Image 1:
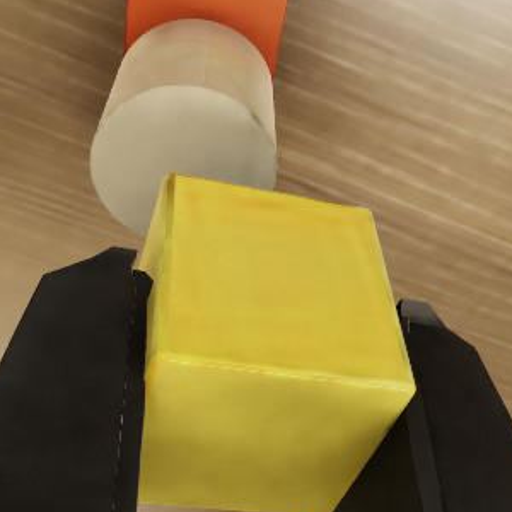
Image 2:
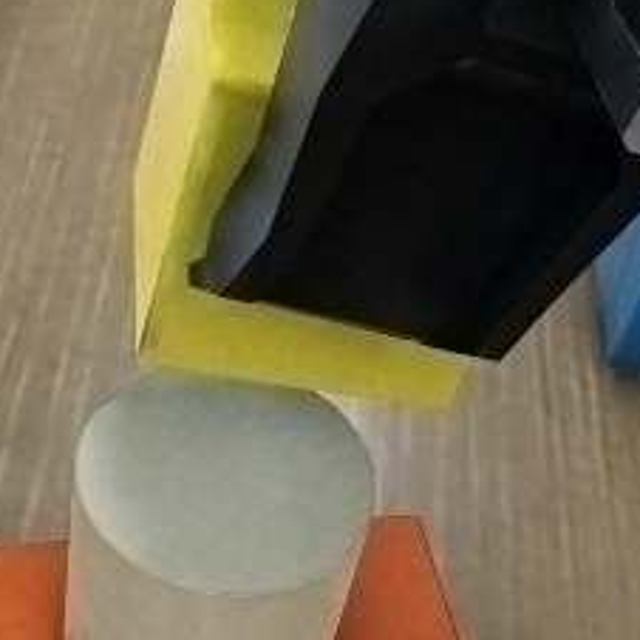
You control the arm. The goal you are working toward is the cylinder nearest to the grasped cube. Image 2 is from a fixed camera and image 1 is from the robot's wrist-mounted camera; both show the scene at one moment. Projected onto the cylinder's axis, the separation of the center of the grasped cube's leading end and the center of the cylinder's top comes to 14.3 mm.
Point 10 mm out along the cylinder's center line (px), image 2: (241, 399)
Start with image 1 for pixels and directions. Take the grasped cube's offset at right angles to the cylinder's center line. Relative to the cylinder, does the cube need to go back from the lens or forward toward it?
Forward toward the lens, 6.2 mm.
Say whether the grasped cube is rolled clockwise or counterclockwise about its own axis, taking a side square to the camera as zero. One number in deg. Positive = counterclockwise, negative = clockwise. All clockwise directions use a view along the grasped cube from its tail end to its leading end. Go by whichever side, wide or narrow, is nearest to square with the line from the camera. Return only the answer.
-18.0
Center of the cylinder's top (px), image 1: (184, 171)
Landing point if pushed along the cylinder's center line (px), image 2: (263, 388)
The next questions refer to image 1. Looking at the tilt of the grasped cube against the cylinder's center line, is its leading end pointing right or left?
Left
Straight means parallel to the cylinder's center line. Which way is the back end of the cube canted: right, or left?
It's canted right.
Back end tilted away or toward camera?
away
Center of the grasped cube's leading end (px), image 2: (283, 288)
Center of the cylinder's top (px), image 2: (228, 467)
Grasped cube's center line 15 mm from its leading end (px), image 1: (248, 347)
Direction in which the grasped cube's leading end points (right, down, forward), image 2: [-0.29, 0.72, 0.63]
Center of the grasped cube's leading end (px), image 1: (243, 262)
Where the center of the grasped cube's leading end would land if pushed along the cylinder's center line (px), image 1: (243, 207)
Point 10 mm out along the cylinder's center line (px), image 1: (179, 206)
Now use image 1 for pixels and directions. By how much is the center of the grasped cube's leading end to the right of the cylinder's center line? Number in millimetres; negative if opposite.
9.9
